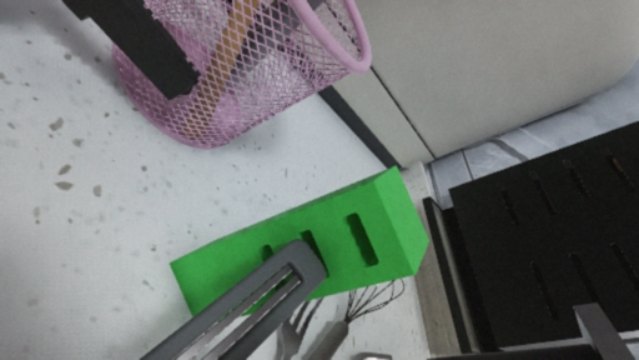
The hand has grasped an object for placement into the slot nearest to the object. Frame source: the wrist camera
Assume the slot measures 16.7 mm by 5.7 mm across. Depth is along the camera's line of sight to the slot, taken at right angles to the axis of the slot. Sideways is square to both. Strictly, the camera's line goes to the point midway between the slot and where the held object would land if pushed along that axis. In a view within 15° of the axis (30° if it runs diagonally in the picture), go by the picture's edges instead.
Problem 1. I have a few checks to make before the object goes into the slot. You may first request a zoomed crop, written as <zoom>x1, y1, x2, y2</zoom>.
<zoom>150, 190, 320, 360</zoom>
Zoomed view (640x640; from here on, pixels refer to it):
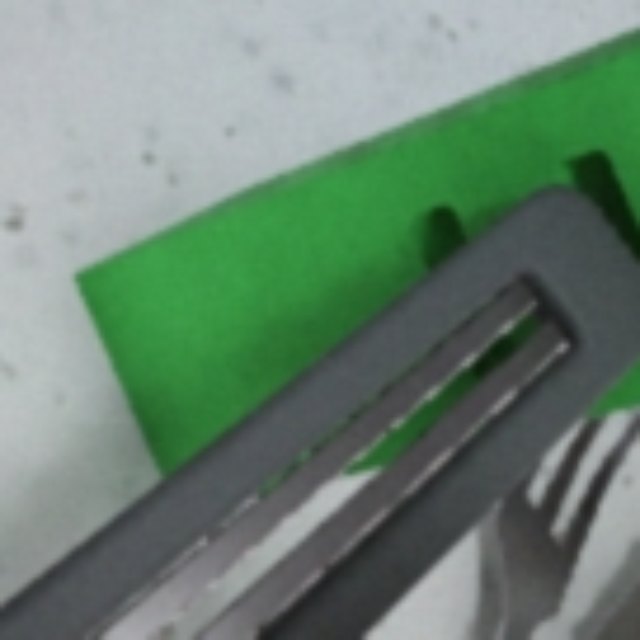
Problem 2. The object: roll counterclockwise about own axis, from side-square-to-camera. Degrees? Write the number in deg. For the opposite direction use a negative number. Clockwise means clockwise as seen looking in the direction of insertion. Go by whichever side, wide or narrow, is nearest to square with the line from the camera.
-6
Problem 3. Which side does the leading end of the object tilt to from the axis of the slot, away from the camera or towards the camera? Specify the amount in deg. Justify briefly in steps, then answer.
If it were straight, the object would be seen about 36° from end-on
It's seen about 56° from end-on
Its back end leans 56 - 36 = 20° away from the camera, so its leading end points towards the camera
So: Towards, 20°
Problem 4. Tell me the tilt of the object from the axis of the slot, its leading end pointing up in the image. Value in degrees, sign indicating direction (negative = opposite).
0
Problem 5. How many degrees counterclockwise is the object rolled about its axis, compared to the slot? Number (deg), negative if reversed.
14
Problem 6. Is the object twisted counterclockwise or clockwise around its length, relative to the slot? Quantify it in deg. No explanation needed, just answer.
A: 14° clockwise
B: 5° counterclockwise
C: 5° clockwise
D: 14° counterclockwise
D
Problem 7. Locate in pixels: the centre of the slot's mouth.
(616, 245)
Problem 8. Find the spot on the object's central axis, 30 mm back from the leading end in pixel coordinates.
(338, 491)
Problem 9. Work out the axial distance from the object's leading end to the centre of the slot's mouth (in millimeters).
1.1 mm
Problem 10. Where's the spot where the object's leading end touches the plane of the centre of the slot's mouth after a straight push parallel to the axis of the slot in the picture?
(618, 244)
